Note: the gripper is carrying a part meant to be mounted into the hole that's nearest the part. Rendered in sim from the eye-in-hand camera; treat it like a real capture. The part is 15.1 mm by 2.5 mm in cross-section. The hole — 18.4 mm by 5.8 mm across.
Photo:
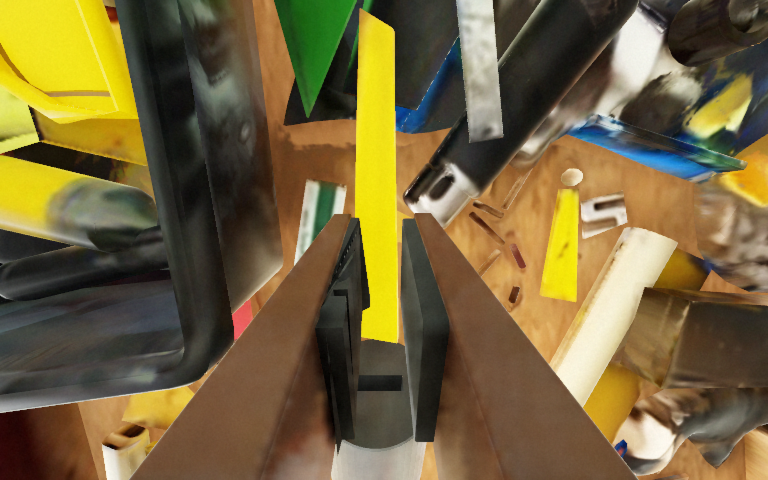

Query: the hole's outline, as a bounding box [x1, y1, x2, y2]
[349, 375, 403, 390]
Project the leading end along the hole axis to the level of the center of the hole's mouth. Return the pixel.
(375, 371)
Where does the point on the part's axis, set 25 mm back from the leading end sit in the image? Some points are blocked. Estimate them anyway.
(376, 273)
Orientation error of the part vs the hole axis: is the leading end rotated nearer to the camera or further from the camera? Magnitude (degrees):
1° nearer
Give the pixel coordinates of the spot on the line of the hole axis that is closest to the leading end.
(376, 347)
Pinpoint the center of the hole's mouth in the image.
(376, 382)
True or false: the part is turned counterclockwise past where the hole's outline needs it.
False
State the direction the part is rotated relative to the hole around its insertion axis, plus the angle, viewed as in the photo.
clockwise, 12°
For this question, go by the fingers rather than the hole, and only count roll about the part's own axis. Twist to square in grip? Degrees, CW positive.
-11°
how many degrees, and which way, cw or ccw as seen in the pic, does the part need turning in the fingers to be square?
11° ccw
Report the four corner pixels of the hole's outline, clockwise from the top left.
(351, 375), (402, 375), (403, 390), (349, 390)
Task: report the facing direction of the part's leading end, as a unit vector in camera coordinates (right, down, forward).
[-0.02, 0.90, 0.43]
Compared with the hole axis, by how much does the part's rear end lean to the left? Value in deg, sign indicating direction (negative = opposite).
0
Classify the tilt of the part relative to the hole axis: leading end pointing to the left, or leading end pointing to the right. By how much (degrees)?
0°
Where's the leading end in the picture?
(375, 336)
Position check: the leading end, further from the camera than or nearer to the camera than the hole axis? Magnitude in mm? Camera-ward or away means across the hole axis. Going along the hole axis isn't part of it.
4 mm further
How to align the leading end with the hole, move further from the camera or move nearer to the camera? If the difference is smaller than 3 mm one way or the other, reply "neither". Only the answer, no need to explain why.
nearer
